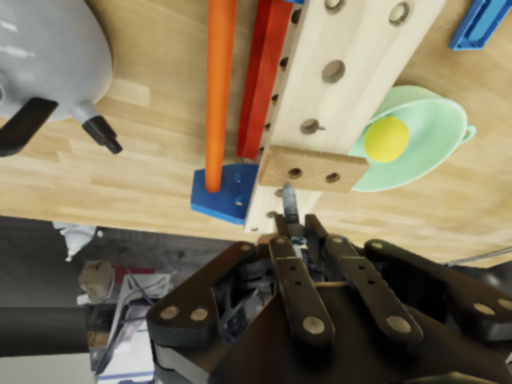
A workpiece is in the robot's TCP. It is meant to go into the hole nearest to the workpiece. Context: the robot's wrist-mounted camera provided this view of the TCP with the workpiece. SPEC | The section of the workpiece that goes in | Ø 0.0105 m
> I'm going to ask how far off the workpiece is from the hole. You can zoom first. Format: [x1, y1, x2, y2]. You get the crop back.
[230, 140, 330, 240]
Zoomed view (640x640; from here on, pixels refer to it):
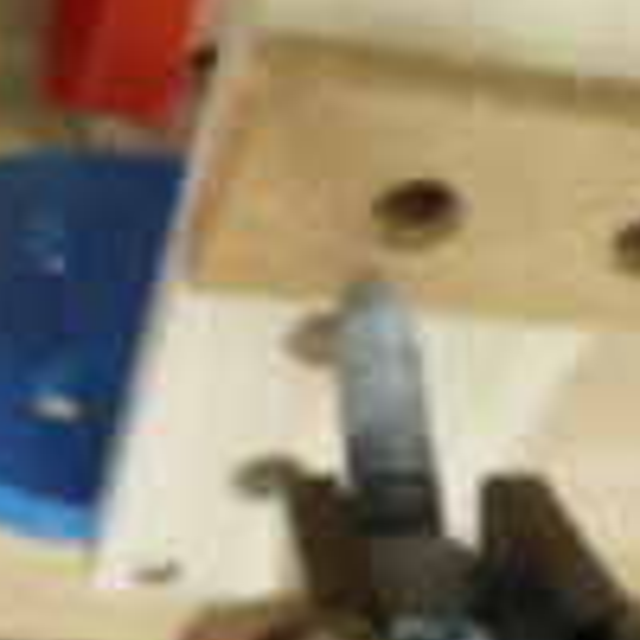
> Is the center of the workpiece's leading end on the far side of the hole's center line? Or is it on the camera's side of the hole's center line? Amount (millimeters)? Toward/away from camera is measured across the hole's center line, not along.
4 mm to the far side
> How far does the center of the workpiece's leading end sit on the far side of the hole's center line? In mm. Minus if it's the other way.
4
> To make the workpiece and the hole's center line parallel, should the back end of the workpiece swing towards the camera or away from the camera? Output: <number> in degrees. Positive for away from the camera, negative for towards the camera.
1
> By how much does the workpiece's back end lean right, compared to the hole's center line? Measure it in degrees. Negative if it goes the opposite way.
-3
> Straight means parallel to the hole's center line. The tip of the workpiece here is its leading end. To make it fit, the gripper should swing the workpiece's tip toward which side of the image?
Left
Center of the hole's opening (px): (414, 217)
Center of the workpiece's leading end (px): (368, 290)
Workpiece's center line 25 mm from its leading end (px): (388, 448)
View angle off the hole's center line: 49 degrees
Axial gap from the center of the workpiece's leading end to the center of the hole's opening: 8 mm
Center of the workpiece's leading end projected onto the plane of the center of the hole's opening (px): (359, 247)
